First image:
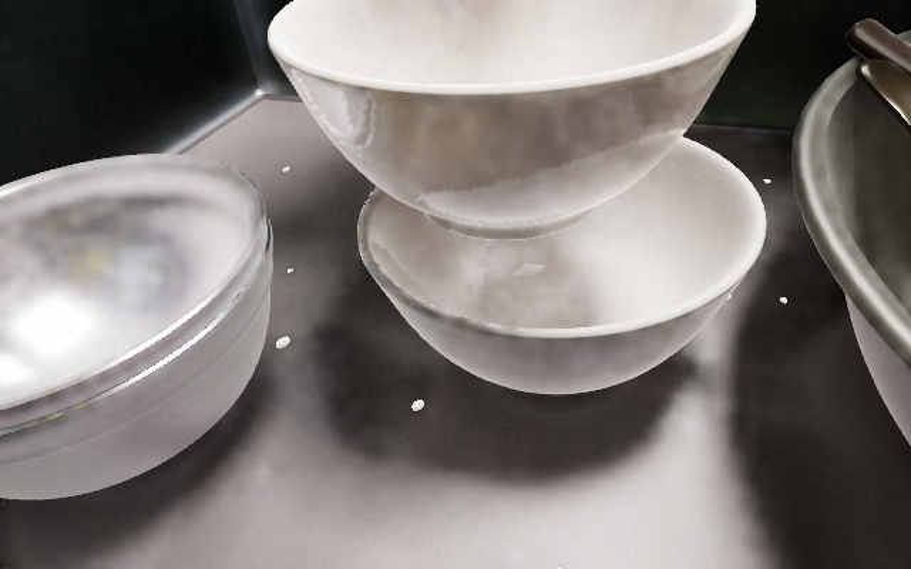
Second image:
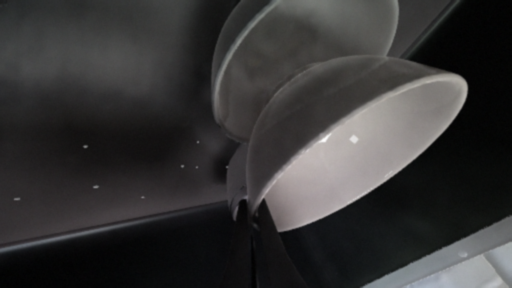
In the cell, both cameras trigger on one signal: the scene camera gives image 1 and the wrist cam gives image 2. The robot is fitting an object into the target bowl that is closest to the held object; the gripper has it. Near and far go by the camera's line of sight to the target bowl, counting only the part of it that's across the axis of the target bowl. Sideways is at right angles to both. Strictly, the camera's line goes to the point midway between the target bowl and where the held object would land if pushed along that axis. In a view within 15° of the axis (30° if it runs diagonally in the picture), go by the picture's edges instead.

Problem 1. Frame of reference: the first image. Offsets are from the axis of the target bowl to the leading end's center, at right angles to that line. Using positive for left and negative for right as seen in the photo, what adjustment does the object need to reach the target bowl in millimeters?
-12 mm
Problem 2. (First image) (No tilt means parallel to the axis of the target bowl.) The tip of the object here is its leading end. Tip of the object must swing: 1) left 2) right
2
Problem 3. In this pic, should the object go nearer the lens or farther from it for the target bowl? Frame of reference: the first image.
Nearer
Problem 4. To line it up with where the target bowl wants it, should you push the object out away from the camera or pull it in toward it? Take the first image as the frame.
Pull in
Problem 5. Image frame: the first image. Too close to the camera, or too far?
Too far.
